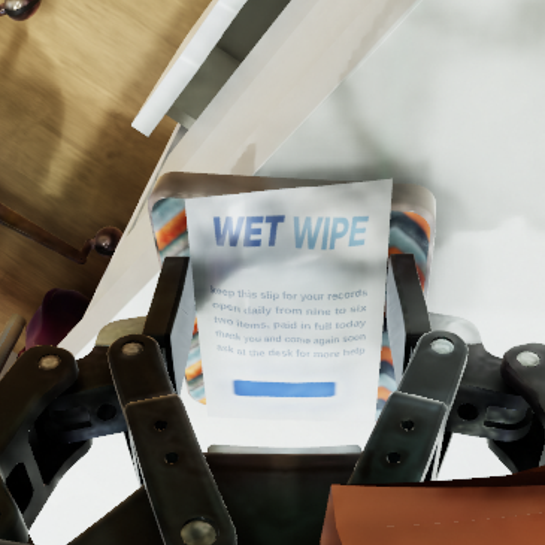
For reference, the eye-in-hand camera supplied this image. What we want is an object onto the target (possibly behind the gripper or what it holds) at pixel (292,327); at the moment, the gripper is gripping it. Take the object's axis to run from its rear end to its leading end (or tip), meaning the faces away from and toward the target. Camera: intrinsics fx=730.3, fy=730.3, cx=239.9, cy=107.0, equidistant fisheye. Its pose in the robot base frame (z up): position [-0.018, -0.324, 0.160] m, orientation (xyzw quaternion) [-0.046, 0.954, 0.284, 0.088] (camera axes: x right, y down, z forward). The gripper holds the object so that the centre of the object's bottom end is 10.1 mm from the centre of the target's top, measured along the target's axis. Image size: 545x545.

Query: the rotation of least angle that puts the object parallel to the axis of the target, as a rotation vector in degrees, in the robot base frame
[-11, 4, 0]

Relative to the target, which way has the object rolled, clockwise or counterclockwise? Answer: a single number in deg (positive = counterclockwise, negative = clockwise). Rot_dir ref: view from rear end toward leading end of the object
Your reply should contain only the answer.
0

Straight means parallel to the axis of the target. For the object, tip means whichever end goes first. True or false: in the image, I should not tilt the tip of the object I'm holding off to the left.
True

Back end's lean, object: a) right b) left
a

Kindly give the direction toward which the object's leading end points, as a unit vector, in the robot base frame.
[0.07, 0.19, -0.98]

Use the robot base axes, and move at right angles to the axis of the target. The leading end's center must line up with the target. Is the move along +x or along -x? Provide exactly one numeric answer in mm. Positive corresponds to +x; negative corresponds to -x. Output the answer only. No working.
-0.9

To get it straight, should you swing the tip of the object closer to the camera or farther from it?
closer

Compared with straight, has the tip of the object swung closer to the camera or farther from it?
farther

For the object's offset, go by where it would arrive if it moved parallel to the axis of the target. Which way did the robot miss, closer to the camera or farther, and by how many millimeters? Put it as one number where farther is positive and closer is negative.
-16.8 mm

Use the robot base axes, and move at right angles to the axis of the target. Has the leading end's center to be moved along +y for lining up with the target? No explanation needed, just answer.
Yes

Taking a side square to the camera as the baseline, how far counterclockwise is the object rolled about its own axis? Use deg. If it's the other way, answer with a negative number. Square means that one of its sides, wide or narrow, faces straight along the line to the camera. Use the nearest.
+5
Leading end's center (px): [289, 316]
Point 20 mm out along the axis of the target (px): [282, 377]
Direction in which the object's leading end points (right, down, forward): [0.11, -0.37, 0.92]
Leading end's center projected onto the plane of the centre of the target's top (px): [294, 291]
